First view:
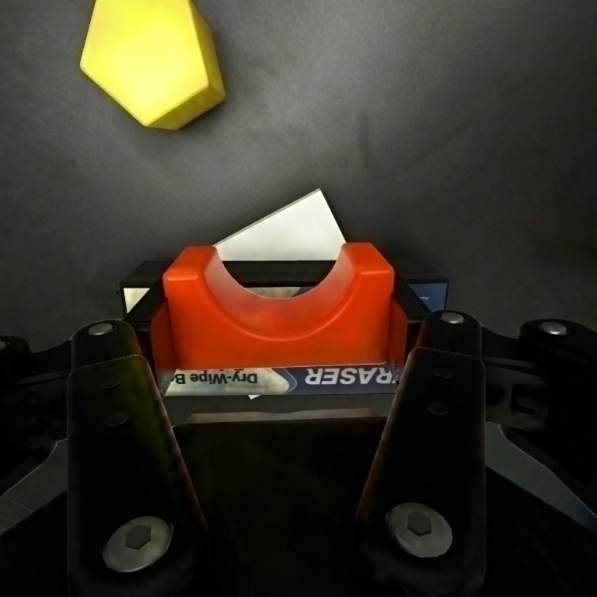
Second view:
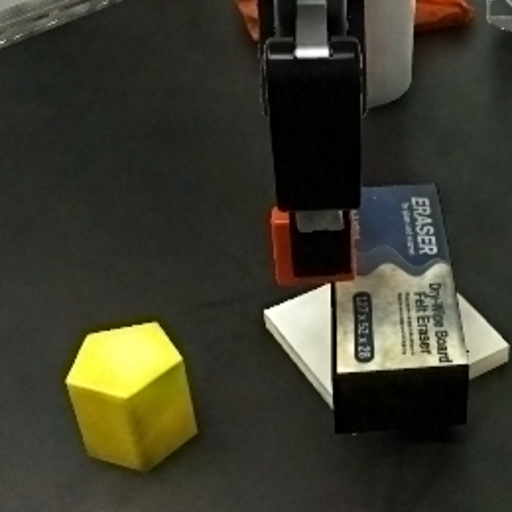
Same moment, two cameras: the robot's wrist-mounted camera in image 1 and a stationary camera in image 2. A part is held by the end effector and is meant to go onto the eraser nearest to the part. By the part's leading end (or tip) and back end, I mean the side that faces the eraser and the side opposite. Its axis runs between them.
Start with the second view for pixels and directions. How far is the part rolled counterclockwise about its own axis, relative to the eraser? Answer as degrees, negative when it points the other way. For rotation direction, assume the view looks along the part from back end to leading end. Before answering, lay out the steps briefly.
Across its leading end, its midline runs from (278, 241) to (352, 237)
Matched to the eraser, that would run from (278, 240) to (352, 237)
So it's rolled about 1° counterclockwise
=> 1
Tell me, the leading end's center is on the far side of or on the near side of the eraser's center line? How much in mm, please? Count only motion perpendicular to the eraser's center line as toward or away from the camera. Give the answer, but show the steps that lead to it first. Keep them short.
The second view: leading end at (315, 239), eraser at (391, 268)
The first view: leading end at (280, 285), eraser at (284, 342)
Let g be the gap along the axis, d the offset away from the second view's camera, and s the offset to the right in the second view
s ≈ -30.0 mm
In the second view it looks 12.9 mm out along the axis: 0.79 g + 0.61 d + 0.03 s = 12.9
In the first view it looks -1.5 mm across the axis (right is positive): 1.0 d + 0.03 s = -1.5
Solving: g = 17.9 mm, d = -0.6 mm
=> 0.6 mm to the near side
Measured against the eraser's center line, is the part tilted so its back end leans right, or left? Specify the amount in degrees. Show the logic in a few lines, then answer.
Leading end at (315, 239)
10 mm back along its center line: (314, 218)
If it were straight, that would be at (314, 218)
The difference has a component of 0.3 px right
At about 2.56 px/mm, that's 0.3 / 2.56 = 0.1 mm
Its back end leans asin(0.1 / 10) = 1° that way, so its leading end points left
=> 1 deg right
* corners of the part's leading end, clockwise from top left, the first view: (184, 245), (372, 241), (367, 322), (194, 328)
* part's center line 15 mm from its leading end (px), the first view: (280, 302)
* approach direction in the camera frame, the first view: [-0.03, -0.35, 0.94]
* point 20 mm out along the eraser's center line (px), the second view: (390, 229)
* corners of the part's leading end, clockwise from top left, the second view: (280, 200), (349, 197), (356, 282), (277, 287)
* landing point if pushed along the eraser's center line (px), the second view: (319, 274)
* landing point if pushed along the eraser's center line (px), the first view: (281, 270)
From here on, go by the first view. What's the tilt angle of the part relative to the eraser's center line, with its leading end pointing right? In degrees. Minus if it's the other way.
-1
